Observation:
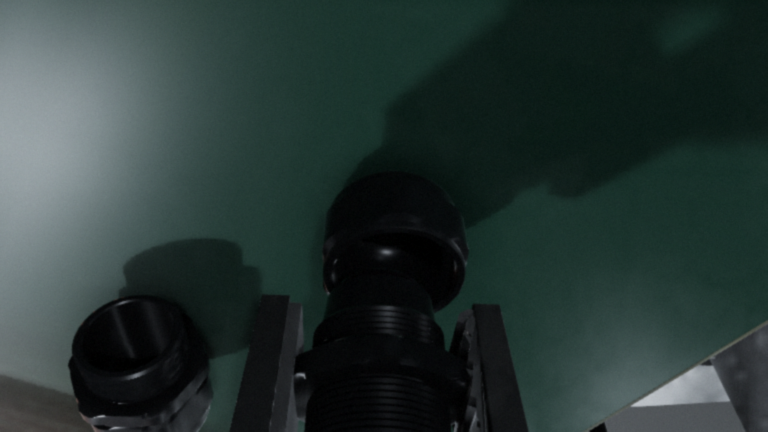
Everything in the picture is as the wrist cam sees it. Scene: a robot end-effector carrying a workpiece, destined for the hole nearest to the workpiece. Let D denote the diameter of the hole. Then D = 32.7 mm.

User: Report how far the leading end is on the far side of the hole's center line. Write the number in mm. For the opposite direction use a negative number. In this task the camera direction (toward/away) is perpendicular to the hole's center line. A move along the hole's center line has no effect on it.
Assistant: 1.5

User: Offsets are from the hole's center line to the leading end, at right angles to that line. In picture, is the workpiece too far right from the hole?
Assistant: No

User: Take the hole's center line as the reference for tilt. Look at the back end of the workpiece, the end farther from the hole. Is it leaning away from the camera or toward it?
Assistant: Away

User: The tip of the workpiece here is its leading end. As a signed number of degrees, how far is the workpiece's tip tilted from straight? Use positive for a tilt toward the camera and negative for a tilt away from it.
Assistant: +7°

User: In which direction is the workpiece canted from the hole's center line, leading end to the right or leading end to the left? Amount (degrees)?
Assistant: Right, 1°
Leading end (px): (379, 290)
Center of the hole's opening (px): (394, 278)
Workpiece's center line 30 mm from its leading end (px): (378, 398)
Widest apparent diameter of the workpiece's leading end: 85 px
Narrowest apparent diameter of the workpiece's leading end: 48 px
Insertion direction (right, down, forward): [-0.01, -0.67, 0.74]
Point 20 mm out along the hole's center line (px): (396, 340)
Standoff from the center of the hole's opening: 2.7 mm
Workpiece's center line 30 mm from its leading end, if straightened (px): (380, 391)
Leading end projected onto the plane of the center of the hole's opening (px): (379, 282)
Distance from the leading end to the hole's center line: 4.4 mm
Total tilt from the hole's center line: 7°
